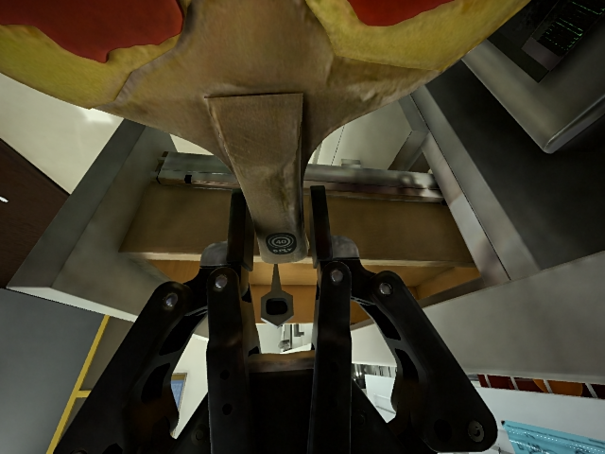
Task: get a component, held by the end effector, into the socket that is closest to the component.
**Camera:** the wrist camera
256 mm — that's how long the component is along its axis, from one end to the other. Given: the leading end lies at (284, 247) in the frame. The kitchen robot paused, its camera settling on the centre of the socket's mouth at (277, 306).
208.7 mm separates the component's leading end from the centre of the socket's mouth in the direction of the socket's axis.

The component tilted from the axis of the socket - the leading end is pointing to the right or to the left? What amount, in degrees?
6° right
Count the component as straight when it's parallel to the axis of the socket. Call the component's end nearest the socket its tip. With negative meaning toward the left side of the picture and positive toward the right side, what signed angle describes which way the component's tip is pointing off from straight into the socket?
+6°
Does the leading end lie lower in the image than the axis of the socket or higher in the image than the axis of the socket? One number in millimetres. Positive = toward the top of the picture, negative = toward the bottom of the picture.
-1.6
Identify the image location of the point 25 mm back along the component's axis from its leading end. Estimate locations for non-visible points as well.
(282, 229)
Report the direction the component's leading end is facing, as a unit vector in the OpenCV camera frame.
[-0.01, 0.52, 0.86]
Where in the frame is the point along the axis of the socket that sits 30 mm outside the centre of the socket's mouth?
(277, 301)
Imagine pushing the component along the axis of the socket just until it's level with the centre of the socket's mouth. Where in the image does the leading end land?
(279, 307)
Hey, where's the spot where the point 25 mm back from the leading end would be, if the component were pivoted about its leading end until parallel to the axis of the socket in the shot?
(286, 229)
